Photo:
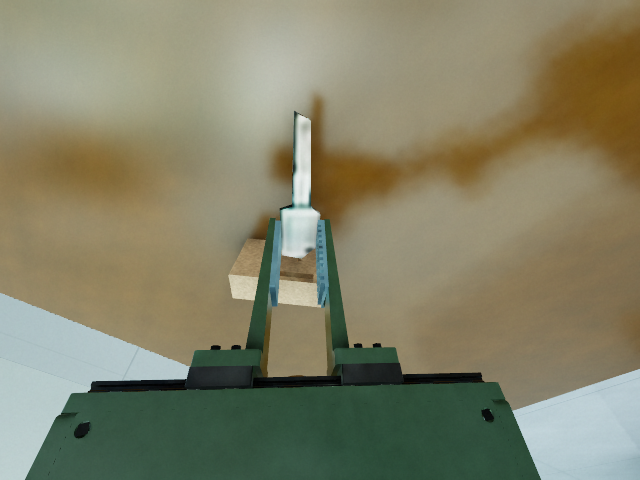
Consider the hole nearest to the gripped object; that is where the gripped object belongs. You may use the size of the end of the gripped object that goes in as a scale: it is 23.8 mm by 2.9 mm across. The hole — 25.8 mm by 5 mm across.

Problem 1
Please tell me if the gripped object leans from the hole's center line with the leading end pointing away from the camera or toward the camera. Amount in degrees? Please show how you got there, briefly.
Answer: If it were straight, the gripped object would be seen about 50° from end-on
It's seen about 50° from end-on
Its tail end leans 50 - 50 = 0°
Answer: 0°
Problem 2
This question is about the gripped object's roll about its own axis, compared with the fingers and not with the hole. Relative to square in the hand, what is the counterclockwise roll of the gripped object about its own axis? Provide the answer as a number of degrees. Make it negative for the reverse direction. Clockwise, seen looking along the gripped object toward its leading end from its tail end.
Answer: +6
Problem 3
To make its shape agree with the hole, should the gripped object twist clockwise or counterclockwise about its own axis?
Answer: clockwise
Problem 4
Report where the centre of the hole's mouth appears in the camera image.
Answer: (295, 275)
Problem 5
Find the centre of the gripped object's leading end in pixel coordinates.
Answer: (298, 257)
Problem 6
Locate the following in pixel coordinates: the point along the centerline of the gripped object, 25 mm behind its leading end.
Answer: (299, 226)
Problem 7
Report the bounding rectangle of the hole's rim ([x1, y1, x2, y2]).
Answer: [277, 270, 313, 279]
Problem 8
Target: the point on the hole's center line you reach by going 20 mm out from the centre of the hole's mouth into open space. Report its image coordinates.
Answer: (295, 253)
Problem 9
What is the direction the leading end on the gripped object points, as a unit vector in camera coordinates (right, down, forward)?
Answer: [-0.06, 0.81, 0.59]
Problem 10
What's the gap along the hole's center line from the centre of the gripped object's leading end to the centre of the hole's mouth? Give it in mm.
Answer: 16.8 mm
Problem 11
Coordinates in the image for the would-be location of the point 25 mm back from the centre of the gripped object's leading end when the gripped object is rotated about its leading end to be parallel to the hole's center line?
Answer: (299, 226)
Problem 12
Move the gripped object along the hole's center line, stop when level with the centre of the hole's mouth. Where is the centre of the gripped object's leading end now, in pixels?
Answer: (298, 275)
